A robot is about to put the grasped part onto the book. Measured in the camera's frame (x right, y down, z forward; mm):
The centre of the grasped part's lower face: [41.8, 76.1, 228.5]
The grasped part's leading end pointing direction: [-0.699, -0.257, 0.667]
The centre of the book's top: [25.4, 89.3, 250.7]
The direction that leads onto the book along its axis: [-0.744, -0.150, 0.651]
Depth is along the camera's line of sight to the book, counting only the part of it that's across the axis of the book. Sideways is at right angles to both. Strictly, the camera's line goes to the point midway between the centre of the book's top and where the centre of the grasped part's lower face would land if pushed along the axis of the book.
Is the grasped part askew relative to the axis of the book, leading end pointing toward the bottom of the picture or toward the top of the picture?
Up

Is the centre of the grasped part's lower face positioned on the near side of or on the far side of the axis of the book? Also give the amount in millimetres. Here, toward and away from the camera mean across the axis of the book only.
13.0 mm to the near side

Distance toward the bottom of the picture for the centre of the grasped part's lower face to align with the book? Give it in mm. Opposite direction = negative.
12.6
